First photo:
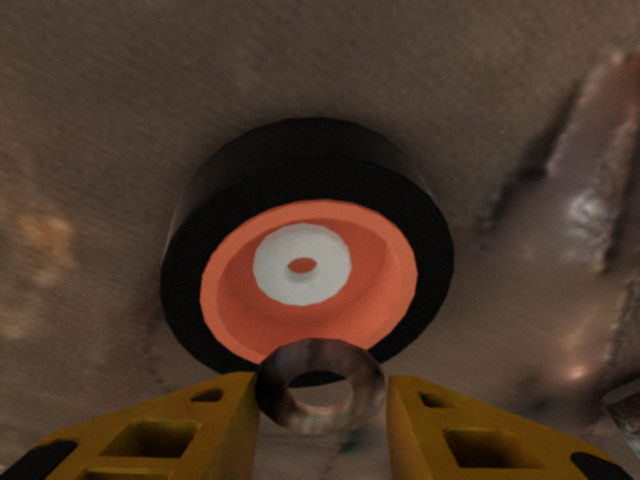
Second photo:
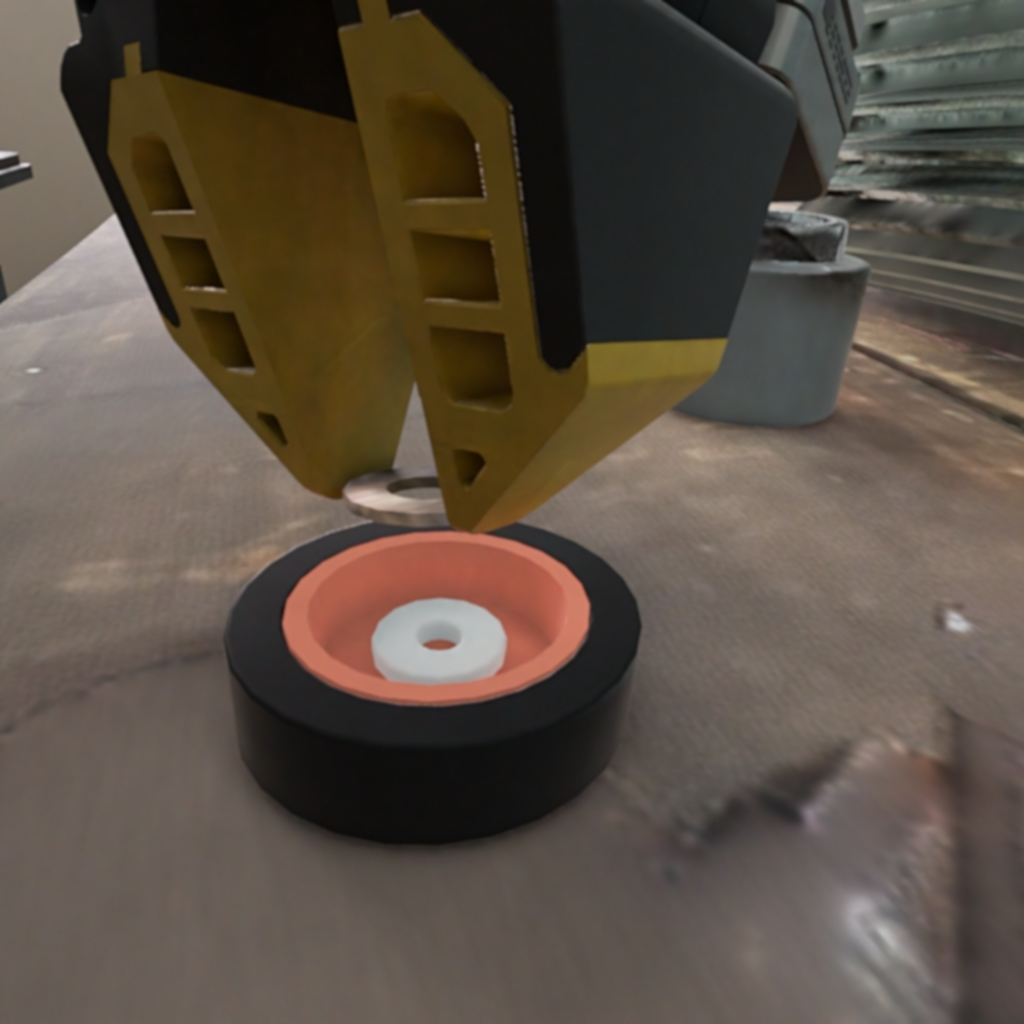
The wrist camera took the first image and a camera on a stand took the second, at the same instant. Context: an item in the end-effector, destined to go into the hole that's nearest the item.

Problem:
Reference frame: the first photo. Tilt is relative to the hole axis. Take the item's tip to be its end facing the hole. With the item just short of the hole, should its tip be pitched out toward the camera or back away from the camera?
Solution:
Out toward the camera
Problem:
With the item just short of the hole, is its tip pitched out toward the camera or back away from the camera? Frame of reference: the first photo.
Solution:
Back away from the camera
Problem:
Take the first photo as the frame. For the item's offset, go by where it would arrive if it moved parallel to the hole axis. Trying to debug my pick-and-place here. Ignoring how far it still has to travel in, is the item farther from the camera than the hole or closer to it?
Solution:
Farther
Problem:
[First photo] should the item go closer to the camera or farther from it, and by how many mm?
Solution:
closer to the camera, 3.5 mm
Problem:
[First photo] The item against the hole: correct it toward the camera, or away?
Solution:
toward the camera
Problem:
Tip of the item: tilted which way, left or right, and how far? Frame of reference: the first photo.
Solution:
7° to the right
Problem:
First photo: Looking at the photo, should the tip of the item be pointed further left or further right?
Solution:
It should be pointed further left.
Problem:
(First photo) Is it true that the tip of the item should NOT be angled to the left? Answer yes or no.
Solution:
no
